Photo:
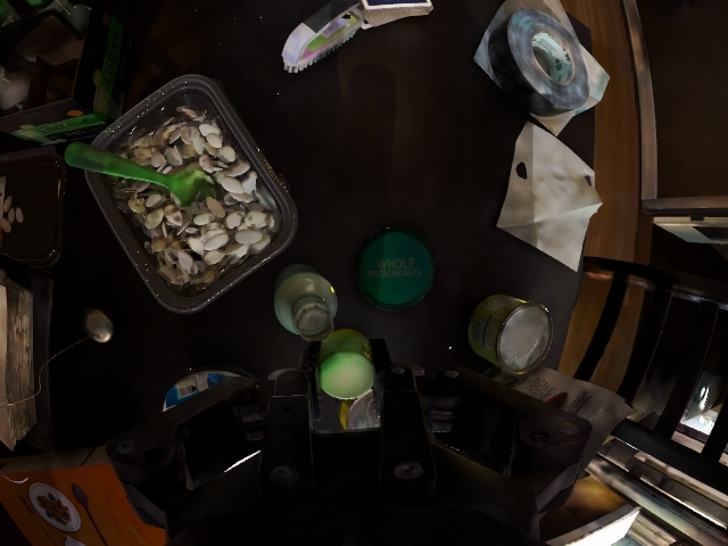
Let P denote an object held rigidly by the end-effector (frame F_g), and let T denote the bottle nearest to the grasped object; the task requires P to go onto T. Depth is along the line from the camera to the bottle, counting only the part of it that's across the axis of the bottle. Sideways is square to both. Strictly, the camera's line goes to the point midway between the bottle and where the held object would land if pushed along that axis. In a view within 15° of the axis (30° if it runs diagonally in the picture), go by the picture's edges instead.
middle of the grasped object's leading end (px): (345, 357)
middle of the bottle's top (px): (316, 326)
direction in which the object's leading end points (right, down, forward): [-0.07, -0.21, 0.97]
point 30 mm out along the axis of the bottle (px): (323, 342)
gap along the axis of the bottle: 36.3 mm
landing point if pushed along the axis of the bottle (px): (333, 336)

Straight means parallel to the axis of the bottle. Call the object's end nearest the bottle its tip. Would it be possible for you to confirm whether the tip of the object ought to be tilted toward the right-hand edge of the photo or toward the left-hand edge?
It ought to be tilted toward the left-hand edge.

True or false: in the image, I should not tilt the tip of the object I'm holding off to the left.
False

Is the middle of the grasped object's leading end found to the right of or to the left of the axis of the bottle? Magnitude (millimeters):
5.8 mm right

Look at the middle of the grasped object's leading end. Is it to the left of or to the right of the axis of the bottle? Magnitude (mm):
5.8 mm right

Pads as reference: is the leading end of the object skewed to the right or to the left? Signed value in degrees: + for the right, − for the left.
-1

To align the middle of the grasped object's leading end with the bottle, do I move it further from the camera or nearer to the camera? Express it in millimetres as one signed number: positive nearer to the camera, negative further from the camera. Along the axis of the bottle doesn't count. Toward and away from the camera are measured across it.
9.6

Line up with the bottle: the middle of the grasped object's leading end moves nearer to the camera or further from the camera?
nearer
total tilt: 12°
